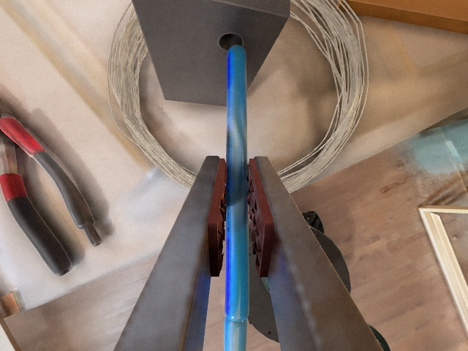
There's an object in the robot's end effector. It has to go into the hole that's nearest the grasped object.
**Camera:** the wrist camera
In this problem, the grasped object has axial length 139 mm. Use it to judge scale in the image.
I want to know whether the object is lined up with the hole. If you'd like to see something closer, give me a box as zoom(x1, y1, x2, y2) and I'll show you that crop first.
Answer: zoom(190, 10, 290, 110)
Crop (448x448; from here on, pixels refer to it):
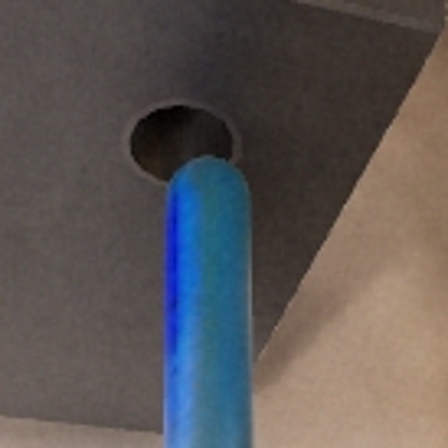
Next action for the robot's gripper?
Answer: Tilt the object's back end 8° to the far side, pivoting on its leading end. Move the object 2.9 mm left. Then push it straight in.
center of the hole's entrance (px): [181, 146]
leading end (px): [208, 180]
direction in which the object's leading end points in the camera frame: [0.01, -0.98, 0.21]
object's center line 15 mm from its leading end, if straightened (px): [206, 314]
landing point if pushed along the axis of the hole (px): [208, 149]
